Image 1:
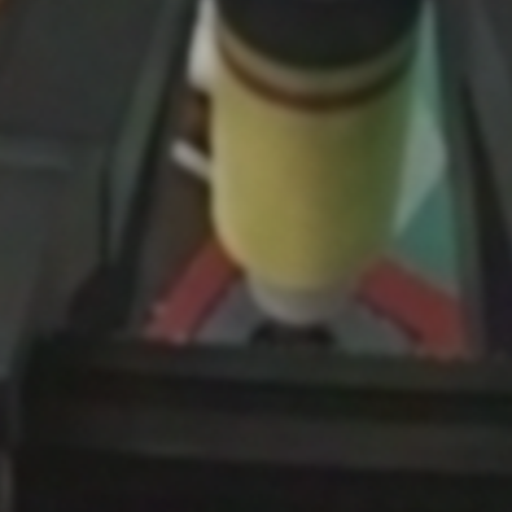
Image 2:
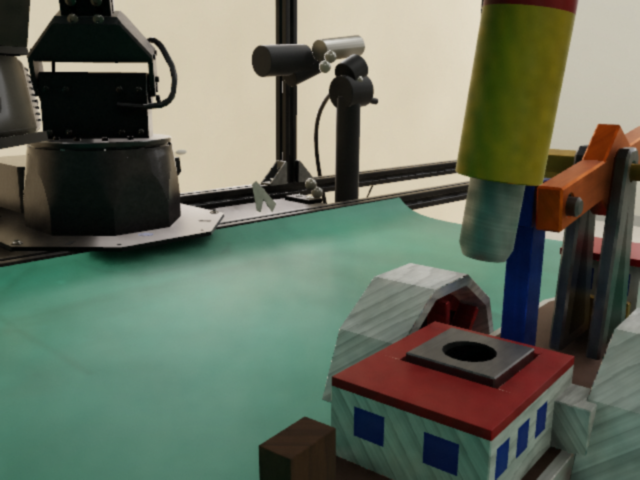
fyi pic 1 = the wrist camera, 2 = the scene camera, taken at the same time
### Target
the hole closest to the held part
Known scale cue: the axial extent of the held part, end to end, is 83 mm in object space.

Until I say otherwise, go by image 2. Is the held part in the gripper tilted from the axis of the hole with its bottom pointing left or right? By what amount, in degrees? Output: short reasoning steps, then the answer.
Bottom at (483, 256)
50 mm back along its center line: (519, 62)
If it were straight, that would be at (497, 60)
The difference has a component of 22.2 px right
At about 4.19 px/mm, that's 22.2 / 4.19 = 5.3 mm
Its rear end leans asin(5.3 / 50) = 6° that way, so its bottom points left
Final answer: 6° left

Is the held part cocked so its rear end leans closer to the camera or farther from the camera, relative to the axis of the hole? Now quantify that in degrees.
2° farther

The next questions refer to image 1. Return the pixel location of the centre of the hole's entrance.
(293, 362)

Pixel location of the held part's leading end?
(303, 284)

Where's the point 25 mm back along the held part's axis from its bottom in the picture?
(307, 193)

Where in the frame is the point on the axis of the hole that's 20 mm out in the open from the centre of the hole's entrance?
(297, 317)

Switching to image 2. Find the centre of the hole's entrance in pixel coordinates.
(469, 351)

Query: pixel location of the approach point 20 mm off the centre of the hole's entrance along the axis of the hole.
(473, 281)

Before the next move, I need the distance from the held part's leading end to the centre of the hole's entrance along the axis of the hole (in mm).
27.0

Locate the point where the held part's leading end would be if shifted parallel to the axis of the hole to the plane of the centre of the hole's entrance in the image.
(477, 352)

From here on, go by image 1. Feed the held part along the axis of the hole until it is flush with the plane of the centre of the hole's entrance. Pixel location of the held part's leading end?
(296, 348)

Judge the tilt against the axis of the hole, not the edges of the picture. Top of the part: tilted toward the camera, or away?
Away

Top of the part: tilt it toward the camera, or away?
Toward
